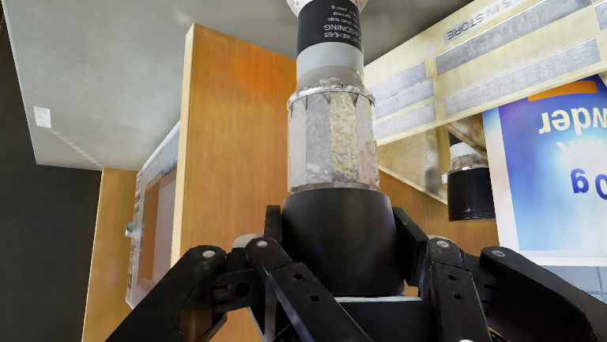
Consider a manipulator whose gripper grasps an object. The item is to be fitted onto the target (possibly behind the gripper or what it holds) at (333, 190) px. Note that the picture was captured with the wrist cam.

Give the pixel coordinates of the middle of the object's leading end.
[335, 199]

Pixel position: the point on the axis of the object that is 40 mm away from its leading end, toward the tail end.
[338, 286]

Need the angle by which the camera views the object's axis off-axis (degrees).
78°

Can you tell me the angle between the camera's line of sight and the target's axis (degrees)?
80°

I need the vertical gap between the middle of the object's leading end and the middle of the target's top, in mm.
7.6 mm

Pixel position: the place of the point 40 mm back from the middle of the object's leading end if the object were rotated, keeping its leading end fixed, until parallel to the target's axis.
[339, 285]

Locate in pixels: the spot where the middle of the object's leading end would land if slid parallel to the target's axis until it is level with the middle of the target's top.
[335, 184]

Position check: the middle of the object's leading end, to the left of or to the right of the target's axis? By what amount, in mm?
Right, 1.1 mm

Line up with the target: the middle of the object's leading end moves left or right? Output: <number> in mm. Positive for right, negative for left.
-1.1

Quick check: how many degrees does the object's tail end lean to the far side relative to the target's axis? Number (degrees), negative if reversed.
-4

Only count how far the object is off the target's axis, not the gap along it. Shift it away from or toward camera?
Away

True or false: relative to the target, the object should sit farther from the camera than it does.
True
